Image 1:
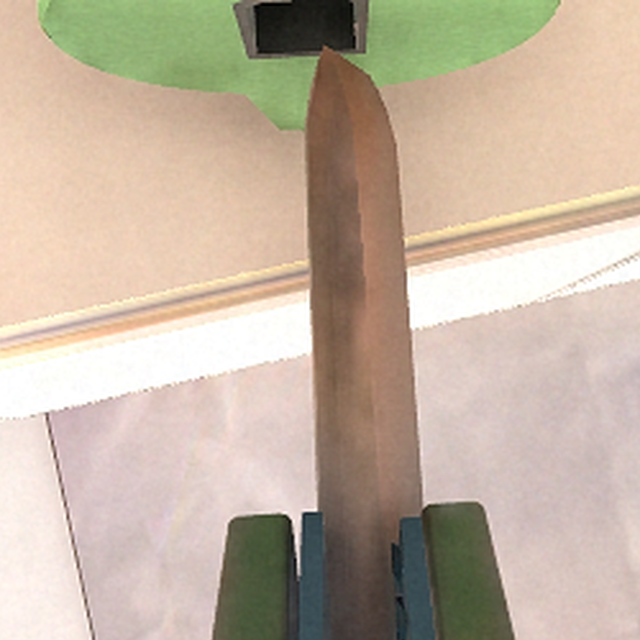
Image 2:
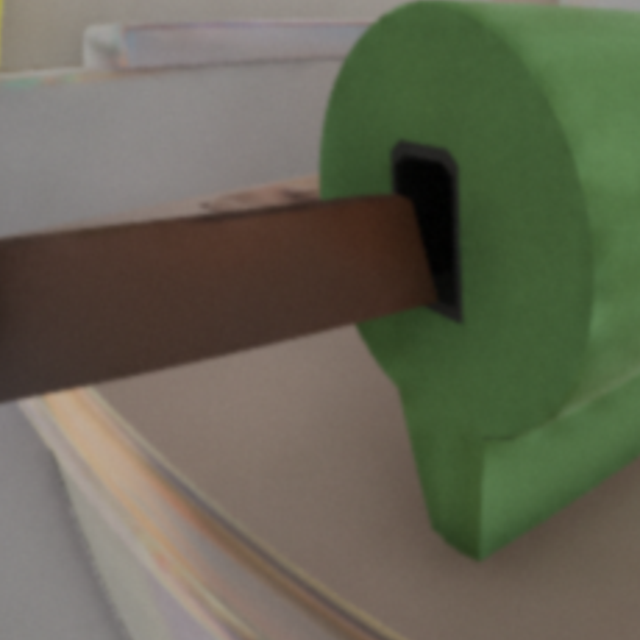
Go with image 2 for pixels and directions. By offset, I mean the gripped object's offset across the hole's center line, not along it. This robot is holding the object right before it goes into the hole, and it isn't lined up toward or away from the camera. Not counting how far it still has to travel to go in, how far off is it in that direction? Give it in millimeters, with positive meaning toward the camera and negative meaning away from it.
+3.7 mm
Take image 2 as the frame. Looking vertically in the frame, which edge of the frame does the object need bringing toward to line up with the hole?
The top edge
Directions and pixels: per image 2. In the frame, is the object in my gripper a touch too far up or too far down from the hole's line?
down
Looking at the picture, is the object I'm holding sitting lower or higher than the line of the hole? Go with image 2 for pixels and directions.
lower
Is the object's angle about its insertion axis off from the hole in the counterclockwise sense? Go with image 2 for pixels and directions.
Yes.
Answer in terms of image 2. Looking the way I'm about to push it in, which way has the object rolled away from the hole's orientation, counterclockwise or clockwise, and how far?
Counterclockwise, 25°.
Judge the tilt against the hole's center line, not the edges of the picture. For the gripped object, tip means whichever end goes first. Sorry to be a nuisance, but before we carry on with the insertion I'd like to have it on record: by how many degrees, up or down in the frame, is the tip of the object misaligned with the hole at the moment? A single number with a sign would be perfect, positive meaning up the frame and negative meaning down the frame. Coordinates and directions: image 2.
-2°
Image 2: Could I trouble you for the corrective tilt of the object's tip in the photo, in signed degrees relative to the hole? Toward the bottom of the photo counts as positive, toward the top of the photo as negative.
-2°
